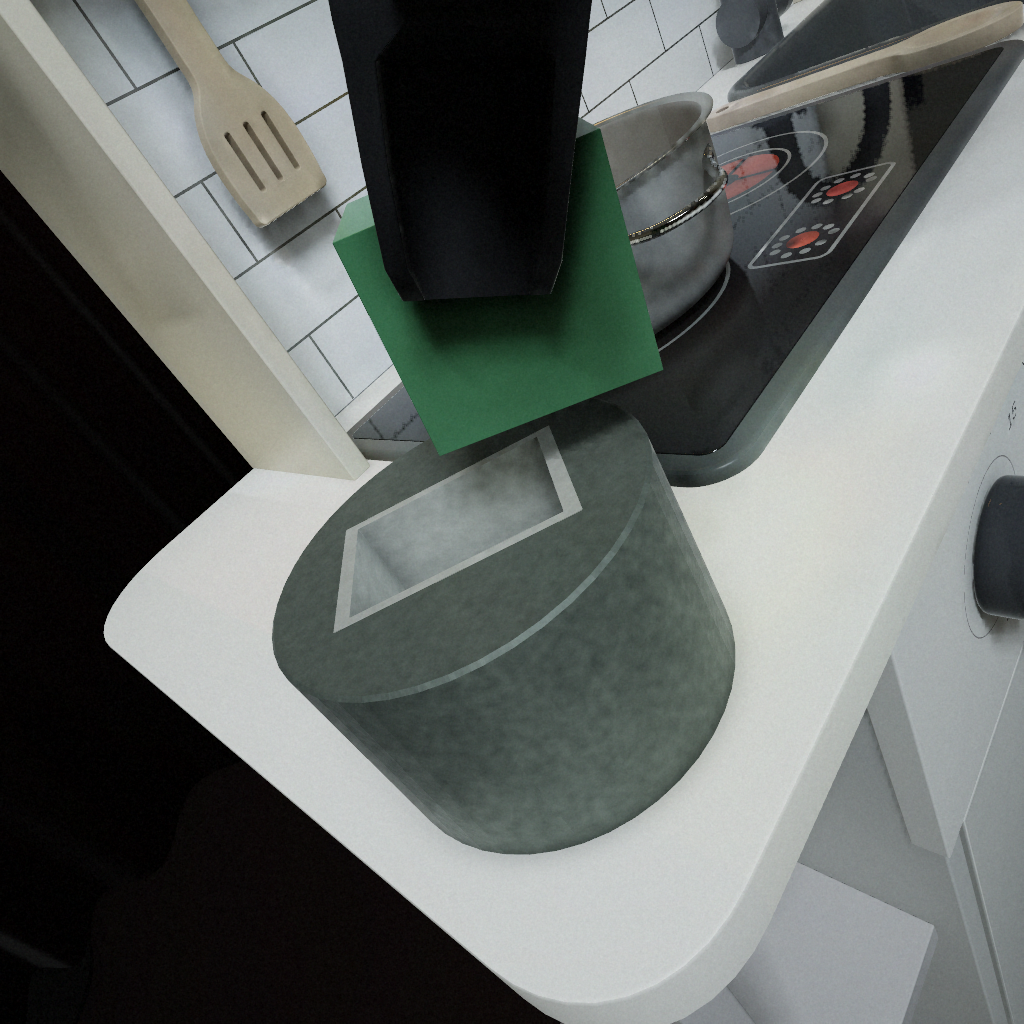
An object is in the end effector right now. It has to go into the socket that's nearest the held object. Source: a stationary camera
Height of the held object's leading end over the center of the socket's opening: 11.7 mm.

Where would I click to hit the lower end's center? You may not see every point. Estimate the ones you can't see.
(538, 381)

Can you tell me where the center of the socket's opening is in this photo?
(449, 521)

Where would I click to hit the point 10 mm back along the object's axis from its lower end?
(518, 330)

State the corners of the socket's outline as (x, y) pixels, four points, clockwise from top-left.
(357, 529), (536, 436), (563, 511), (349, 618)

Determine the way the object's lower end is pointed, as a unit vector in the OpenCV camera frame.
[0.35, 0.75, 0.56]

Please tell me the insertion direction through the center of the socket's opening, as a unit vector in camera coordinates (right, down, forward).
[0.45, 0.73, 0.52]

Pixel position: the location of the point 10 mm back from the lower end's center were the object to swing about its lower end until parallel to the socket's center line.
(512, 332)

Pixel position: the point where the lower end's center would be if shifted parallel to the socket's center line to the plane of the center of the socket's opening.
(565, 433)

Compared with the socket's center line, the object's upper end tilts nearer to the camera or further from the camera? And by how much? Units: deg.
nearer, 3°

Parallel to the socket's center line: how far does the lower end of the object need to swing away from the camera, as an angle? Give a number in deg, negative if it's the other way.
-3

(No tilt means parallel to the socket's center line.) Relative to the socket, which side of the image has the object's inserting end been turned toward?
Left

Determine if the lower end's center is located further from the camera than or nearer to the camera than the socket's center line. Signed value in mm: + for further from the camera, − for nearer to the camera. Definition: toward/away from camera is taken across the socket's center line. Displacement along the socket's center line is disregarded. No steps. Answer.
+5.7

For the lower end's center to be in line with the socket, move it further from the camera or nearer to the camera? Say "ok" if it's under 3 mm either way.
nearer

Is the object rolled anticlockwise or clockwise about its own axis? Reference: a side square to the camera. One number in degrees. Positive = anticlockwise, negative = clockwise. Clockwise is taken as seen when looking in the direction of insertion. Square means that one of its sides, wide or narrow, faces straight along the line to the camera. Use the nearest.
-1

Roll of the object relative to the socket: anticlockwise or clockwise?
clockwise
